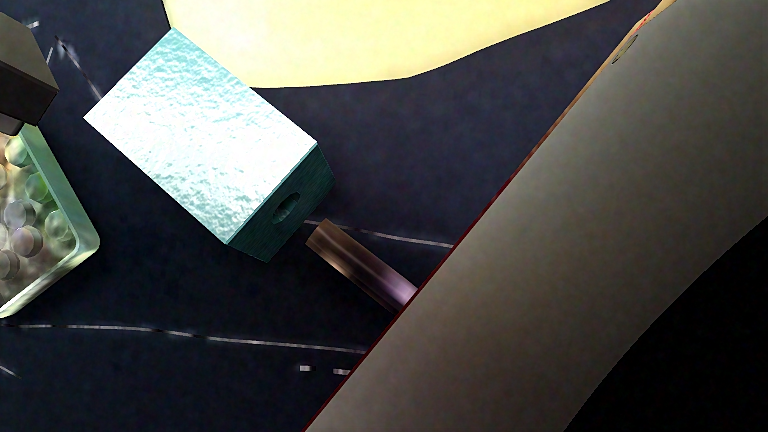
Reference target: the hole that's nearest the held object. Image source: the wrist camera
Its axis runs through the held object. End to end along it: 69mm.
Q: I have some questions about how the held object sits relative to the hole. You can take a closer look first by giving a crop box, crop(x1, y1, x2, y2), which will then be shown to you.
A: crop(230, 80, 460, 310)
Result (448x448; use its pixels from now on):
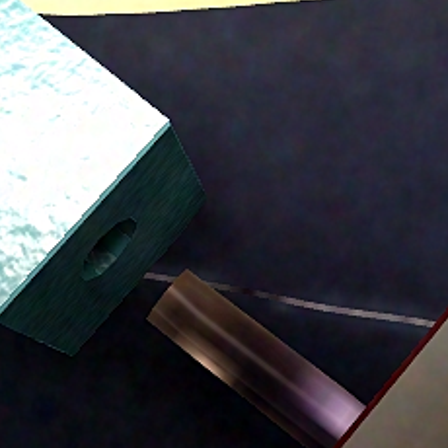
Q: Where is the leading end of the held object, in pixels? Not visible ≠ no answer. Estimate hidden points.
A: (167, 294)
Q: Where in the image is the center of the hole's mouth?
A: (109, 249)
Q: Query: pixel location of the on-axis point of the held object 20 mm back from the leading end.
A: (266, 372)
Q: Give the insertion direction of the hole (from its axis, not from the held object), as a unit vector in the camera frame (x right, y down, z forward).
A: [-0.76, -0.62, 0.18]
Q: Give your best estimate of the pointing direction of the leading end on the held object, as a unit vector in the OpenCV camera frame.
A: [-0.79, -0.62, 0.01]
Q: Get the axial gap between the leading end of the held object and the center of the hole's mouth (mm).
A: 13.9
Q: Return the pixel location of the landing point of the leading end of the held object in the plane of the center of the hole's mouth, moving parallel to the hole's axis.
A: (103, 241)
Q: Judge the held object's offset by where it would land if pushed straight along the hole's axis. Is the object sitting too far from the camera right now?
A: No
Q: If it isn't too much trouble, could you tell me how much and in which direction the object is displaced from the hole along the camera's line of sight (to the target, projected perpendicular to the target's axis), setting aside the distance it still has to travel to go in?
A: 4.6 mm toward the camera
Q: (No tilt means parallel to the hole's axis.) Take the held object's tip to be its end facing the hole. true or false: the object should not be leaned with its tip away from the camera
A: false
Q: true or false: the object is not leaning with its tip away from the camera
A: true
